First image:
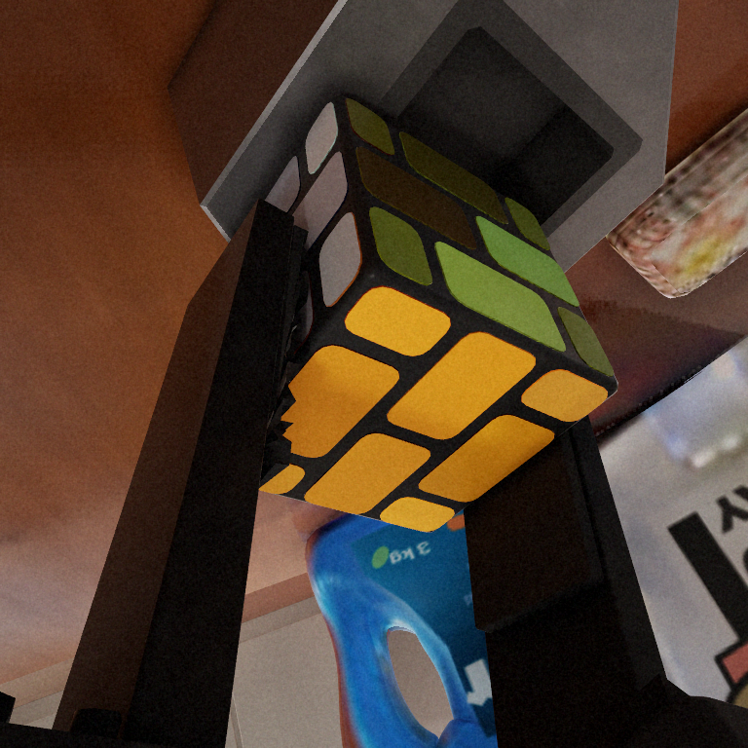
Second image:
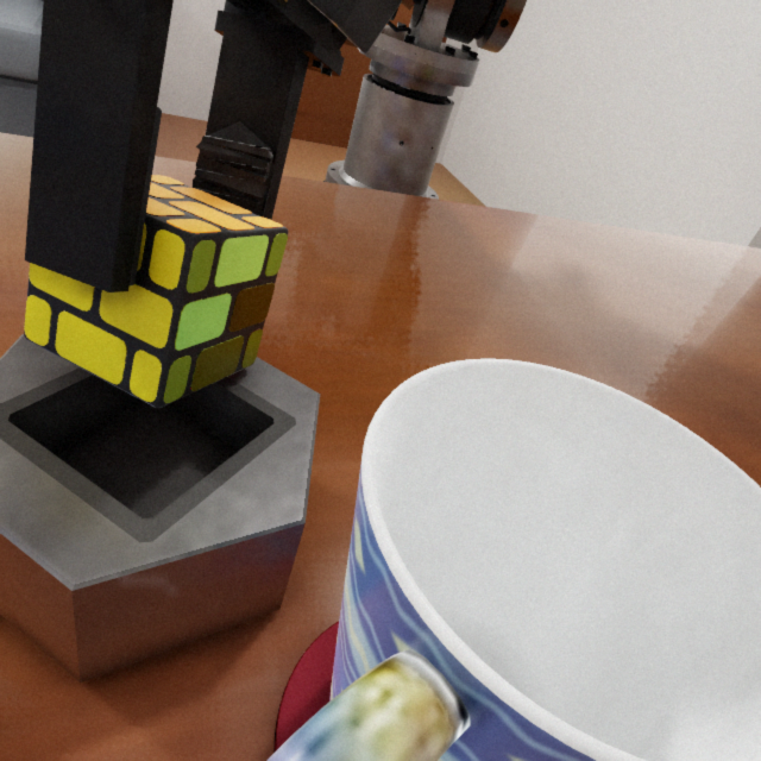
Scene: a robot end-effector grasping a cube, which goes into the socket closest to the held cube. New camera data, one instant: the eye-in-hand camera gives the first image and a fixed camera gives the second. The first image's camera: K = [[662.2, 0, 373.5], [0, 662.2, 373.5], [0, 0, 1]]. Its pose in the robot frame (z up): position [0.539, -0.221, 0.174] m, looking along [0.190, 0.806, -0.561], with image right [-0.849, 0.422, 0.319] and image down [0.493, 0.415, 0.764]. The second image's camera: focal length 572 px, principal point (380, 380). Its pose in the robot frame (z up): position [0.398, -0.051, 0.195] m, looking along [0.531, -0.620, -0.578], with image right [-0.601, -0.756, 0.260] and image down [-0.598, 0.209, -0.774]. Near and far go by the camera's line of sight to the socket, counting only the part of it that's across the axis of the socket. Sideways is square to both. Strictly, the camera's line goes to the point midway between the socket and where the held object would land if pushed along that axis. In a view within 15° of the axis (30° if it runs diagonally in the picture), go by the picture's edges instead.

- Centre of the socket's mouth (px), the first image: (463, 194)
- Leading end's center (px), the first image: (370, 248)
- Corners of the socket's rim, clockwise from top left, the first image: (474, 20), (617, 151), (456, 306), (298, 240)
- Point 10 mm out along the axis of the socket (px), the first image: (481, 221)
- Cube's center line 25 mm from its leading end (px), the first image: (386, 324)
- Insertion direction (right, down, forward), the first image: [-0.32, -0.76, 0.56]
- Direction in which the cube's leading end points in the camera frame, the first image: [-0.13, -0.73, 0.67]
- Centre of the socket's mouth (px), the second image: (151, 419)
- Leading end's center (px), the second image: (148, 353)
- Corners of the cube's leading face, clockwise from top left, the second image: (18, 338), (142, 310), (256, 365), (158, 412)
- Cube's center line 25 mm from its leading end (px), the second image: (161, 284)
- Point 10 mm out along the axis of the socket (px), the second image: (152, 395)
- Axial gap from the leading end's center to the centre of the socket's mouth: 7.0 mm
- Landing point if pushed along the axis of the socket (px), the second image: (148, 369)
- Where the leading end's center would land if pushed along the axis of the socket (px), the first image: (361, 228)
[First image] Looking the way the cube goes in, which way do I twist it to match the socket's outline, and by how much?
Clockwise, 5°
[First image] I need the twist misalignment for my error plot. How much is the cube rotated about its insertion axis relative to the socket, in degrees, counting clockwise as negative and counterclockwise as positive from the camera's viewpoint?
5°
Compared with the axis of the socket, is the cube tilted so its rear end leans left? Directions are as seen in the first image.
Yes
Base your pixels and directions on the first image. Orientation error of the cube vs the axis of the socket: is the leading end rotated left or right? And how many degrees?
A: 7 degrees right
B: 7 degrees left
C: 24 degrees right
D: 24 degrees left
A
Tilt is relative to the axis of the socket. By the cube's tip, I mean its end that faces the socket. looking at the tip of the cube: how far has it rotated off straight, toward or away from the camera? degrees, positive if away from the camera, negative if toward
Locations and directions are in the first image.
+10°
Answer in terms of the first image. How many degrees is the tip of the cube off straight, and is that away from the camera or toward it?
10°, away from the camera
